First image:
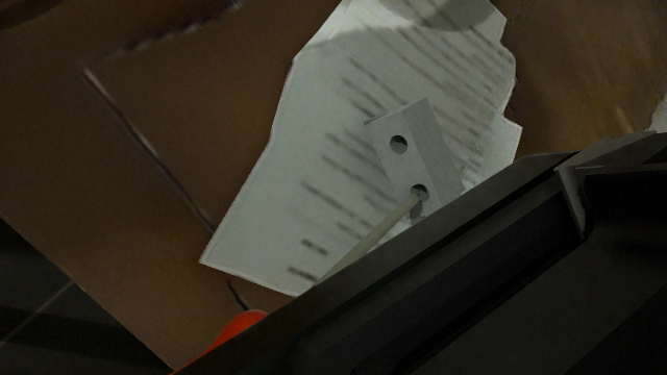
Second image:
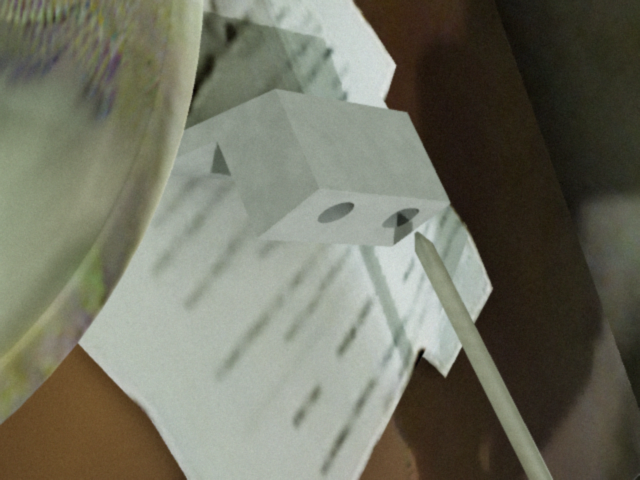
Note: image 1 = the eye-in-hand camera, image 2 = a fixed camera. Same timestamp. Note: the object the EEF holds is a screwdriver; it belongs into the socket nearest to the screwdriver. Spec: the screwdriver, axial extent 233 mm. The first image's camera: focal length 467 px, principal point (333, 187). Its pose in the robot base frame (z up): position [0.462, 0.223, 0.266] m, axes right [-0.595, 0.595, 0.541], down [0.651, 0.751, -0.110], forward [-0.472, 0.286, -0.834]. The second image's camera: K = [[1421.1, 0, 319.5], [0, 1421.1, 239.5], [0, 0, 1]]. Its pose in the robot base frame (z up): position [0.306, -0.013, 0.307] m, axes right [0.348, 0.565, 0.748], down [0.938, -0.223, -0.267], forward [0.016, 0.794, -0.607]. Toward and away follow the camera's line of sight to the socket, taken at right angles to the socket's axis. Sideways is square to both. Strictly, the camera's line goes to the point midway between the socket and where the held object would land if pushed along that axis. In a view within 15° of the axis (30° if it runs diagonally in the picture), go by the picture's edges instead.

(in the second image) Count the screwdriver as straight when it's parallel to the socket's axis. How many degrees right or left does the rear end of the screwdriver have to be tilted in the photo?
1.7° left.
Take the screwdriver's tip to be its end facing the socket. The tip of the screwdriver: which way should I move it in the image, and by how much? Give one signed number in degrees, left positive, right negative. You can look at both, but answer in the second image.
-1.7°
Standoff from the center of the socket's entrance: 7 mm
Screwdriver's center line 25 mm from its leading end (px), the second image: (454, 307)
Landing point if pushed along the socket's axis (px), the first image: (424, 188)
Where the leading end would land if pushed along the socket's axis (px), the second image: (406, 210)
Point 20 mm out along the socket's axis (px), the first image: (403, 208)
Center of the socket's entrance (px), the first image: (419, 193)
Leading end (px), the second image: (416, 232)
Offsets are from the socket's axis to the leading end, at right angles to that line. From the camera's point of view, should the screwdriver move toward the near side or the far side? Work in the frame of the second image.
Toward the far side.
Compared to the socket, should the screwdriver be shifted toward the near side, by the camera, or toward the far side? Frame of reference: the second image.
Toward the far side, 4 mm.
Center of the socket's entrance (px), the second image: (400, 218)
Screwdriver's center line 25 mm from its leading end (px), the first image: (398, 213)
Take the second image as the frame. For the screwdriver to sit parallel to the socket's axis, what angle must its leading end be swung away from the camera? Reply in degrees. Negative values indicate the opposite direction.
-0.5
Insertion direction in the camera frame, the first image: [0.56, -0.38, 0.74]
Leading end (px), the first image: (418, 193)
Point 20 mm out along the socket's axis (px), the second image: (428, 278)
